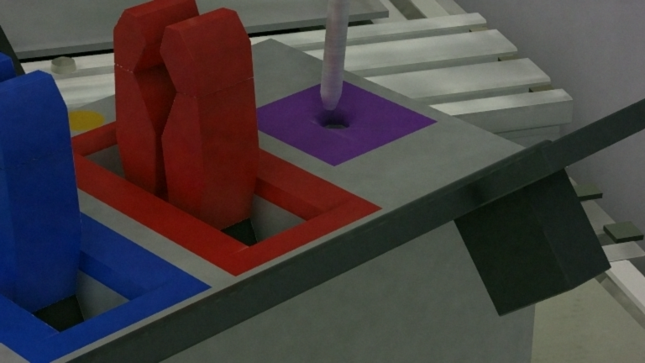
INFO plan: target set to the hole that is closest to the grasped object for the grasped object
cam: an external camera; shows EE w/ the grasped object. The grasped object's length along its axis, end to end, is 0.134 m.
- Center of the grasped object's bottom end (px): [329, 108]
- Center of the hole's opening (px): [335, 119]
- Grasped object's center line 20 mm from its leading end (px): [336, 28]
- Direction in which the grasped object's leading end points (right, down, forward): [-0.08, 0.91, 0.41]
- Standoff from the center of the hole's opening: 2 mm
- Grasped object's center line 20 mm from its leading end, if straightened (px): [330, 29]
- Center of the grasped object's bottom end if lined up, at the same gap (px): [335, 113]
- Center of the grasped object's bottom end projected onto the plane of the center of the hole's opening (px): [329, 114]
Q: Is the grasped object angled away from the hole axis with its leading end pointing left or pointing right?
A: Left
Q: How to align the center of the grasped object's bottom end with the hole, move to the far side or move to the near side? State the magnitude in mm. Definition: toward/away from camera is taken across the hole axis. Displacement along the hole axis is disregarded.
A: Near side, 3 mm
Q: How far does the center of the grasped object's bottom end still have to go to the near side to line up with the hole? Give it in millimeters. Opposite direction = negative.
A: 3
